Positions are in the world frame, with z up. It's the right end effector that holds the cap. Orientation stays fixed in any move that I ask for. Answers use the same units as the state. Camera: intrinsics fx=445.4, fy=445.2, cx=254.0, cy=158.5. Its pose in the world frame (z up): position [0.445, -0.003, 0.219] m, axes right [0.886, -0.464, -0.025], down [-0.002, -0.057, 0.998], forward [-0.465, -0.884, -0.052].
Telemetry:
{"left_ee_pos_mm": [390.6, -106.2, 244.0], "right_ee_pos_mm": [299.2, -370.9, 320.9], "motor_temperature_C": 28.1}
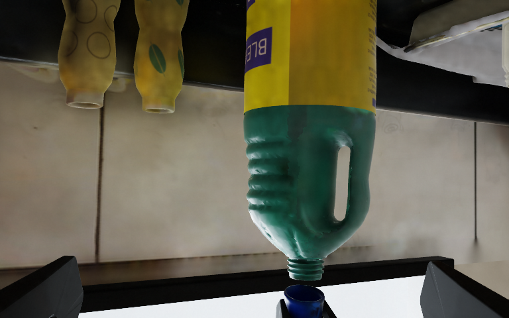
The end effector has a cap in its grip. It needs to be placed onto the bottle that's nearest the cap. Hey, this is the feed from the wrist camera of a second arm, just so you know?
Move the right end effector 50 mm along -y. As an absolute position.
[299.2, -420.9, 320.9]
